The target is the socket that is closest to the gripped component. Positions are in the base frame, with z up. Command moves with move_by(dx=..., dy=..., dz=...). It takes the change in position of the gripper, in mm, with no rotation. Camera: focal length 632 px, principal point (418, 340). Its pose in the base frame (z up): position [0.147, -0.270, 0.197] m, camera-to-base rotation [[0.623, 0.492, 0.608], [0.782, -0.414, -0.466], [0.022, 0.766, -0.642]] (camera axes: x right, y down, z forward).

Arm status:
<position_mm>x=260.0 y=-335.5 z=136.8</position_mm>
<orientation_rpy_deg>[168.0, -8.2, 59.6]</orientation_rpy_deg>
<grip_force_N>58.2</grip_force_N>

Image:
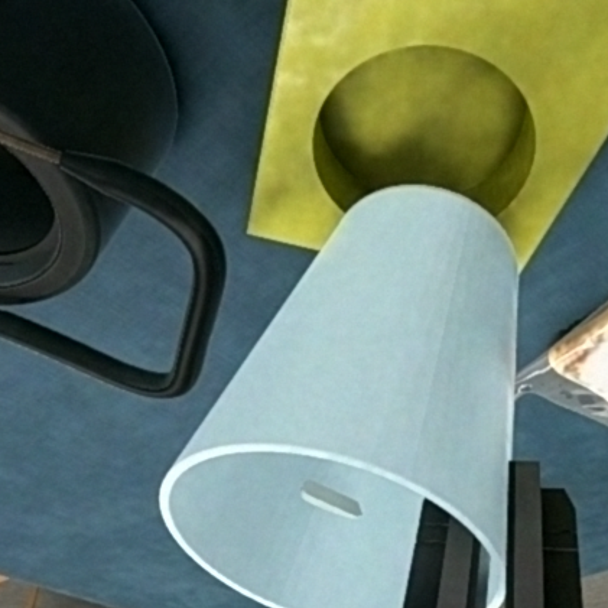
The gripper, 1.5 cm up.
move_by(dx=0.0, dy=0.0, dz=15.0)
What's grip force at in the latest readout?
58.2 N
